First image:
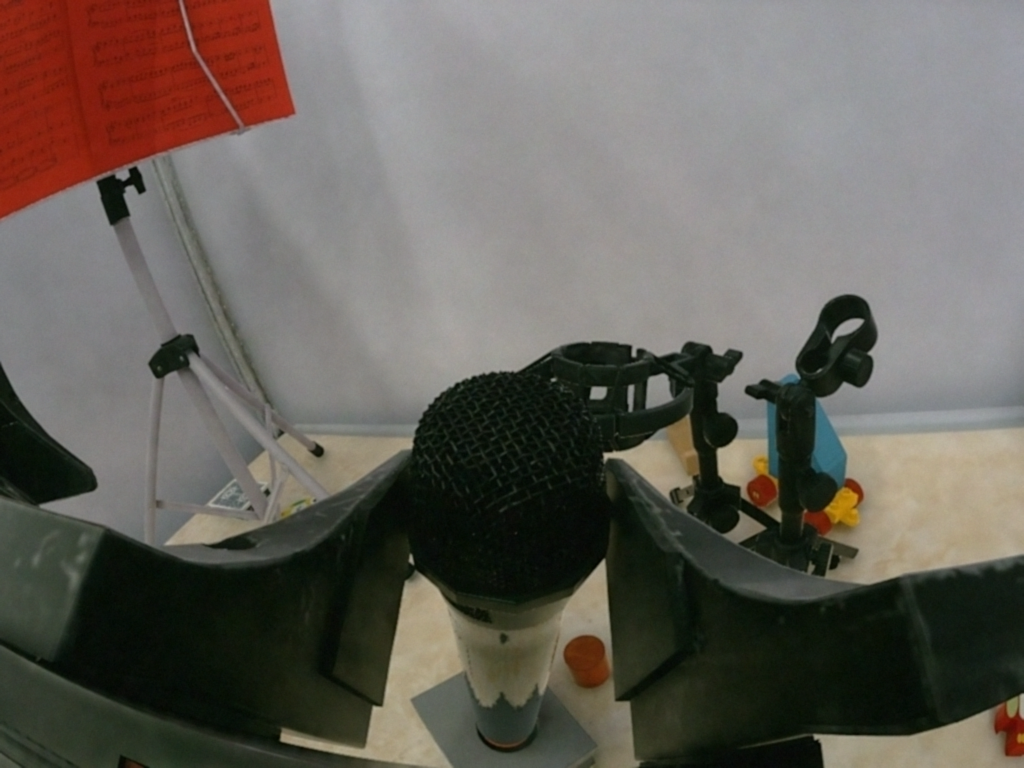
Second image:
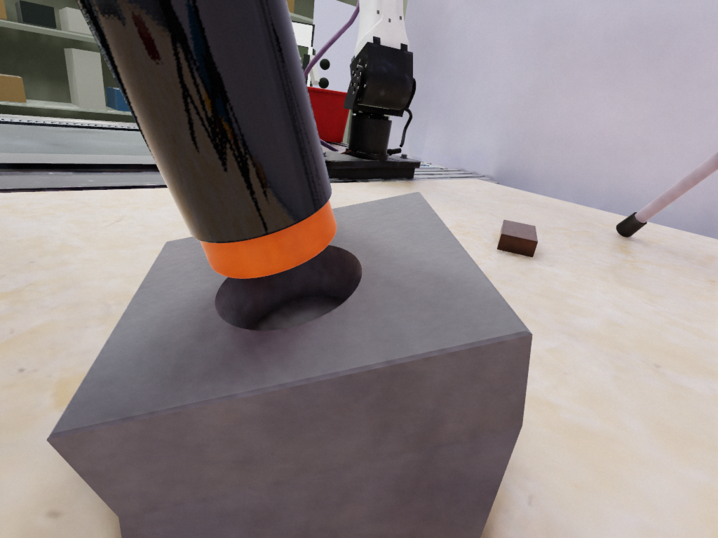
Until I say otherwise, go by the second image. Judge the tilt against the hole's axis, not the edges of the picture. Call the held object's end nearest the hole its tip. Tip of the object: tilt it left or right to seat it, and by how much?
Left by 2.5°
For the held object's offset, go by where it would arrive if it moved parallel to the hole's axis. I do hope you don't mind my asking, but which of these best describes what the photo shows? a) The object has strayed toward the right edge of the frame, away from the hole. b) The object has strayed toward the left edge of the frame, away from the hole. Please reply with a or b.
b
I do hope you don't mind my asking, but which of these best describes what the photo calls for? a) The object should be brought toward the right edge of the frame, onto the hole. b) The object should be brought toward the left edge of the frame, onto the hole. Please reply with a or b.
a
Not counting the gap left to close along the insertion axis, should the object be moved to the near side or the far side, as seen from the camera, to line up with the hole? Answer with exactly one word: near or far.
near
